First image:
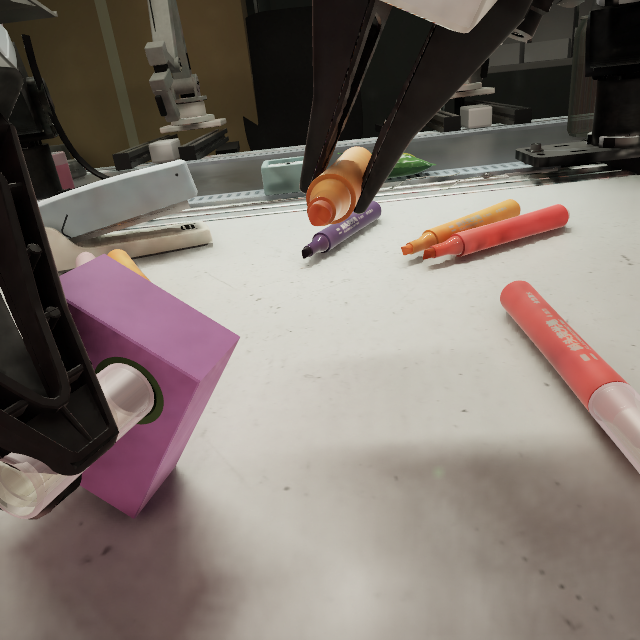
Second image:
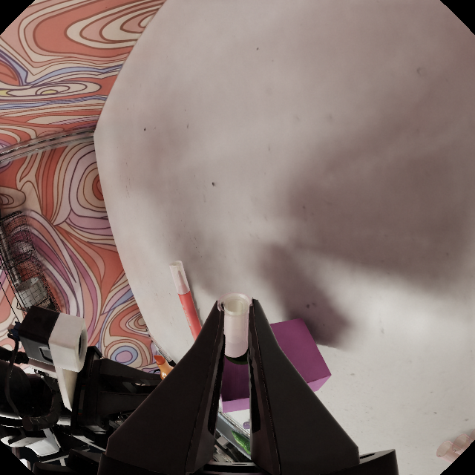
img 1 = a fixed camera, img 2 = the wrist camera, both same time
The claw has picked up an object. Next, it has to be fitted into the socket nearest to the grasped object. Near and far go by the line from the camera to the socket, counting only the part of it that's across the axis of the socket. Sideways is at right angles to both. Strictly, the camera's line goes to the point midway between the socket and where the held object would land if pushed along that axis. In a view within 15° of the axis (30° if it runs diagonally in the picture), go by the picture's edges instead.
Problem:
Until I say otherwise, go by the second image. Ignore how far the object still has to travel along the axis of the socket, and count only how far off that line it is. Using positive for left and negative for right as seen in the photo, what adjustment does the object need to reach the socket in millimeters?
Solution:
-4.2 mm

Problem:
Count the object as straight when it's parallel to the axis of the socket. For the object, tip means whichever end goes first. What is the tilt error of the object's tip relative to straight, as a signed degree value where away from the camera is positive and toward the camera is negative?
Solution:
+2°
